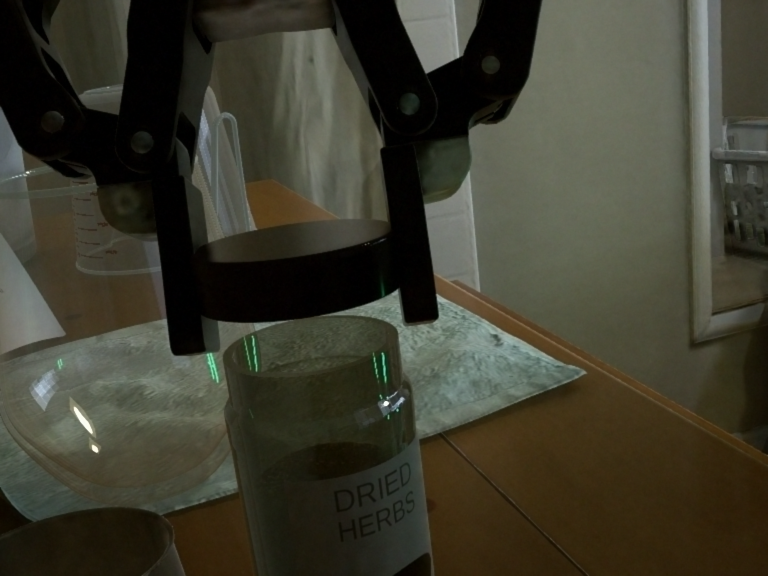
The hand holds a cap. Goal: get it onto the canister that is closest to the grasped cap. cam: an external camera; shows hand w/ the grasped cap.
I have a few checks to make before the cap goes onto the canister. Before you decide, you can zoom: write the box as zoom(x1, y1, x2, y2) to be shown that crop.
zoom(160, 140, 480, 460)
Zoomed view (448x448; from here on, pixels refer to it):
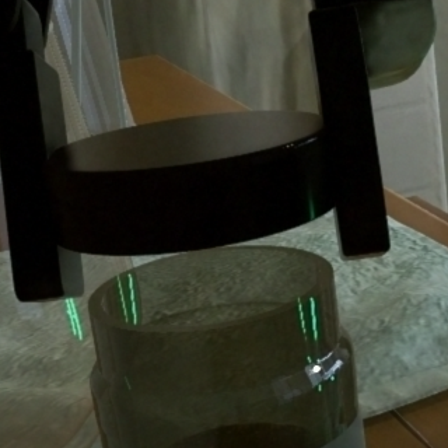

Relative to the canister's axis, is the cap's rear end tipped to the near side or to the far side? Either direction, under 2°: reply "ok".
far side

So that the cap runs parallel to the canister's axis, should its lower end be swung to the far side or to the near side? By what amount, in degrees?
3° to the far side

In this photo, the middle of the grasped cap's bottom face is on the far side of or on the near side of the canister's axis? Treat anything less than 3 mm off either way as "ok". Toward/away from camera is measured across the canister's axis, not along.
ok

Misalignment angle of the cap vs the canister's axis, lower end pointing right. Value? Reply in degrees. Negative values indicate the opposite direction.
0

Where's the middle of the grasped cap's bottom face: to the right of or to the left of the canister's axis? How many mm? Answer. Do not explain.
0.5 mm left

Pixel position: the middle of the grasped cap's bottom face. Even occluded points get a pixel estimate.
(197, 215)

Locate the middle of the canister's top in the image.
(211, 285)

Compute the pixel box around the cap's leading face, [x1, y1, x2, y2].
[53, 180, 341, 257]

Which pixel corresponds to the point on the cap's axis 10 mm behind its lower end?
(188, 151)

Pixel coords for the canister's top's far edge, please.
(205, 248)

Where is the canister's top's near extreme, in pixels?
(217, 328)

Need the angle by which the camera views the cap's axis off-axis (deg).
77

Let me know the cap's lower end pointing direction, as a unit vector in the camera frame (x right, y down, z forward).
[0.12, 0.97, 0.23]

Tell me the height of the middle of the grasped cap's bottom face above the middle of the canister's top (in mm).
11.7

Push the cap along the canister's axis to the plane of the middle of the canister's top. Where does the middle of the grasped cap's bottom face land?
(208, 286)

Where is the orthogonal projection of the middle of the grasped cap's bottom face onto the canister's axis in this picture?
(200, 213)
